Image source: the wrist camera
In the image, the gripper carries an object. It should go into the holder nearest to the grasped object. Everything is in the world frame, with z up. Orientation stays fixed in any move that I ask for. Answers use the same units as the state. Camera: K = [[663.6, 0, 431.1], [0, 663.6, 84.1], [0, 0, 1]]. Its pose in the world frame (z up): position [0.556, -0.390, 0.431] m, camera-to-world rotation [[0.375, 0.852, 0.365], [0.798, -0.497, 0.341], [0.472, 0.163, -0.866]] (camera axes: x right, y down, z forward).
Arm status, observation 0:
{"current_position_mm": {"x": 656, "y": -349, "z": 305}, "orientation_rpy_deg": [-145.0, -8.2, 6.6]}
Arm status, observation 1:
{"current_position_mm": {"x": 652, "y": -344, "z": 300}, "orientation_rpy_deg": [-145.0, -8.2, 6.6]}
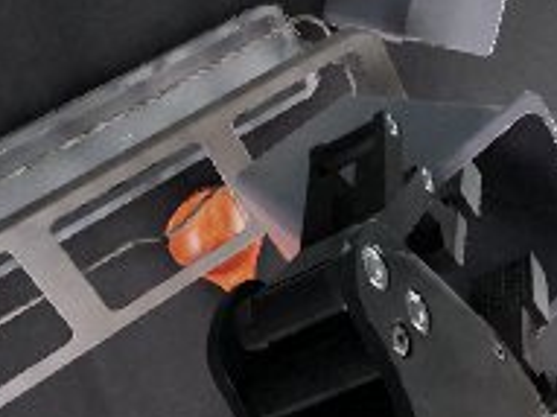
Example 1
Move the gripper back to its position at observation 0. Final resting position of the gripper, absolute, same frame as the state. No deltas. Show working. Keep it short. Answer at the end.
Now at {"x": 652, "y": -344, "z": 300}
Move by {"x": 4, "y": -5, "z": 5}
x: 652 + 4 = 656
y: -344 - 5 = -349
z: 300 + 5 = 305
Final answer: {"x": 656, "y": -349, "z": 305}
